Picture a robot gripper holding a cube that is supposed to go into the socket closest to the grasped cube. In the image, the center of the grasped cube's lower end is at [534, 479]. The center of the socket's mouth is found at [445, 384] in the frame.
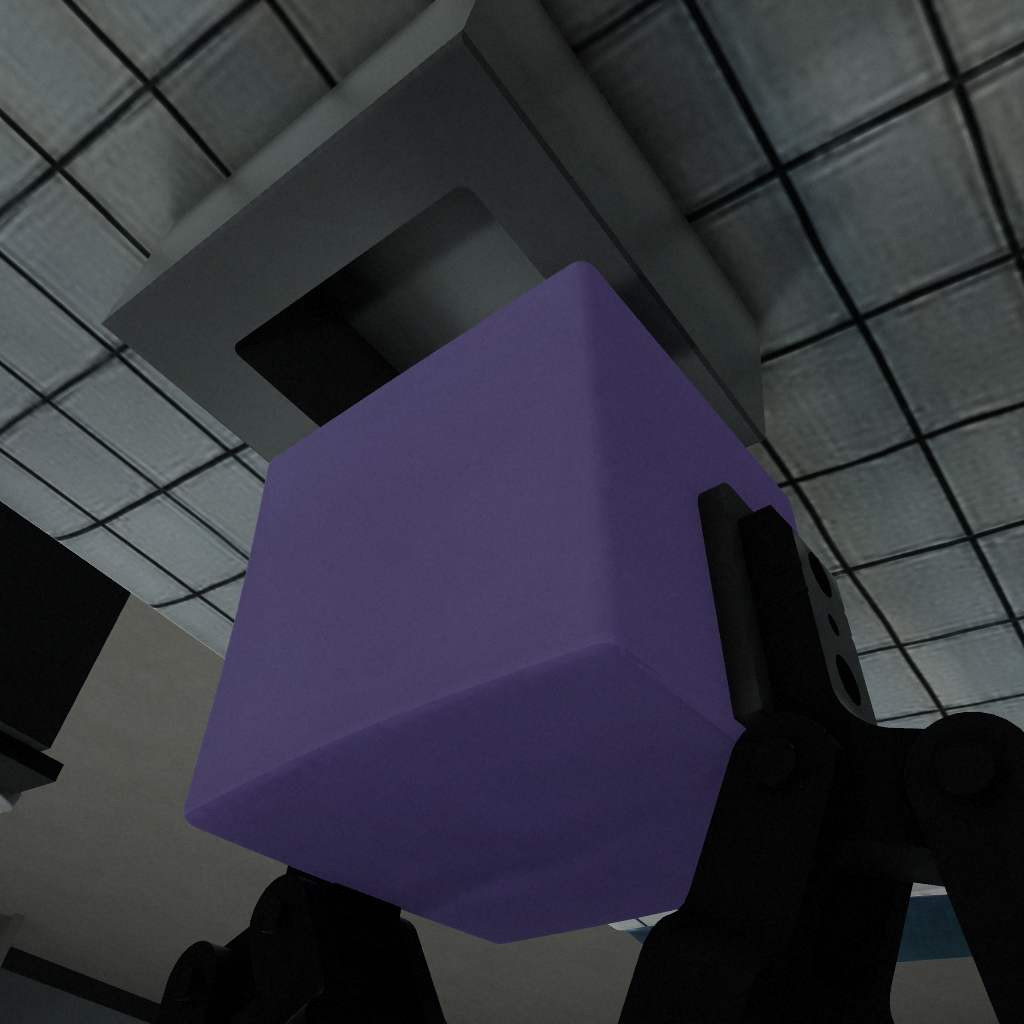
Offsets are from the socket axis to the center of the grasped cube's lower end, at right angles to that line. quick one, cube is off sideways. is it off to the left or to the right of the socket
to the right
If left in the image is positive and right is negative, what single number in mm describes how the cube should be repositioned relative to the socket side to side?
+21.9 mm
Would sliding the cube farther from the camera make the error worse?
No
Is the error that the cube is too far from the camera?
No
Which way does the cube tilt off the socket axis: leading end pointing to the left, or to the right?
Left
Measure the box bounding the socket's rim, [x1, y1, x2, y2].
[228, 181, 663, 526]
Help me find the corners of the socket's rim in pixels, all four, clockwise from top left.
[228, 346], [464, 181], [663, 423], [431, 526]
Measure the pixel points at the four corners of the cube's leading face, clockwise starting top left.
[263, 458], [583, 248], [792, 498], [502, 628]
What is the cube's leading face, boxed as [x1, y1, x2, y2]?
[263, 248, 792, 628]
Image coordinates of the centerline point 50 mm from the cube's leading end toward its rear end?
[539, 725]
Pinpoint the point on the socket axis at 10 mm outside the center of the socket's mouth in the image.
[436, 413]
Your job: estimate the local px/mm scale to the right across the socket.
4.4
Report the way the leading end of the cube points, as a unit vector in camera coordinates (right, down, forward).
[0.00, -0.75, 0.66]
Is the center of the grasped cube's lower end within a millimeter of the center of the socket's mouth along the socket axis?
No
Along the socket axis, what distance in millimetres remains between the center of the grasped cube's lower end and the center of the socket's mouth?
40.2 mm
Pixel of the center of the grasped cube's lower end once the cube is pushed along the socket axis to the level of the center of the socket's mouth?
[556, 345]
